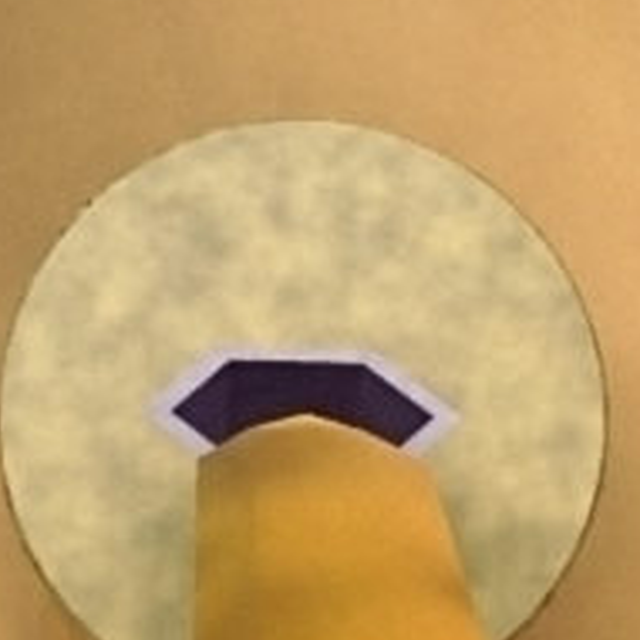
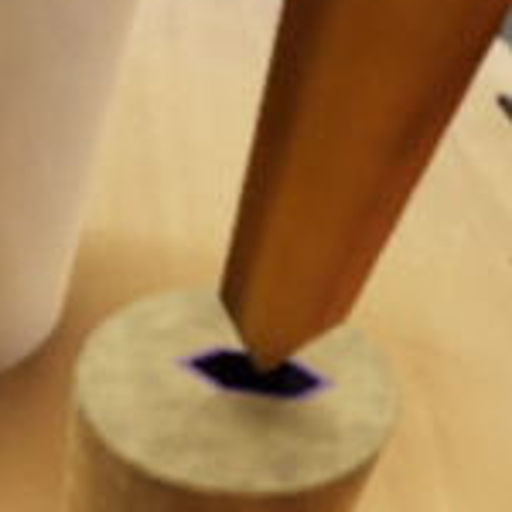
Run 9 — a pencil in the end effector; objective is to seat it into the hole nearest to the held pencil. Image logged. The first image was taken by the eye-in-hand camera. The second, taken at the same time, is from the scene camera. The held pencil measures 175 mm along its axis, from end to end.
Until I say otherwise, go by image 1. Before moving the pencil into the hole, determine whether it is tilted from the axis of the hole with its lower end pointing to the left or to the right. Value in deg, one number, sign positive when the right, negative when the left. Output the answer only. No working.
0
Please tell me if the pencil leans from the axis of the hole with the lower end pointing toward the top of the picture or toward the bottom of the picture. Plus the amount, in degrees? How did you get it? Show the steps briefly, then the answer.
Lower end at (306, 417)
50 mm back along its center line: (332, 590)
If it were straight, that would be at (339, 226)
The difference has a component of 353.3 px toward the bottom of the picture
At about 22.1 px/mm, that's 353.3 / 22.1 = 16.0 mm
Its top leans asin(16.0 / 50) = 19° that way, so its lower end points toward the top of the picture
Answer: 19 degrees up
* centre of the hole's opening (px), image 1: (302, 415)
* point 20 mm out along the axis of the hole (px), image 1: (313, 349)
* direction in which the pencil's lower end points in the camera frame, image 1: [-0.02, -0.18, 0.98]
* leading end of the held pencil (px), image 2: (261, 372)
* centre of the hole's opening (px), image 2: (258, 373)
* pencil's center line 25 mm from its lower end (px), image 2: (305, 256)
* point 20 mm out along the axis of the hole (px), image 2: (297, 243)
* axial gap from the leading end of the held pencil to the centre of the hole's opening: 0.5 mm
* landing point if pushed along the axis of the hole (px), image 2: (260, 375)
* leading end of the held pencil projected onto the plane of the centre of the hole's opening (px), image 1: (306, 419)
